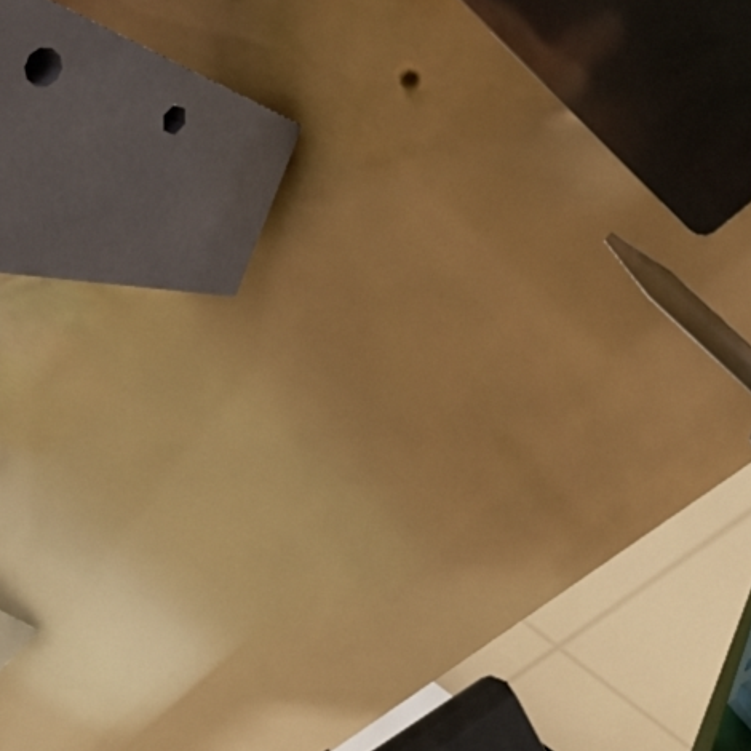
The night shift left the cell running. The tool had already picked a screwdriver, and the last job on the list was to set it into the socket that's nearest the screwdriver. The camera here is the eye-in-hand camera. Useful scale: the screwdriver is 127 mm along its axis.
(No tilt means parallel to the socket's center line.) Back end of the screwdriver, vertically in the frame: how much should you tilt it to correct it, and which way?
25°, up
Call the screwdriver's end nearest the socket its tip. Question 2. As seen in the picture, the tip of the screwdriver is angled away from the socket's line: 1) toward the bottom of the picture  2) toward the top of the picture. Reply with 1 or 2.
2
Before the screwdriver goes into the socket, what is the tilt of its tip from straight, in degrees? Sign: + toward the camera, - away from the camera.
+3°
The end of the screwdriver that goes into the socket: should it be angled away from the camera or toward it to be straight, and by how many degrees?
Away from the camera, 3°
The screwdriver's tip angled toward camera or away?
toward
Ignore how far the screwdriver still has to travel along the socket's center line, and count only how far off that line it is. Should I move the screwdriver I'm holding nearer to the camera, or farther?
I should move it nearer.
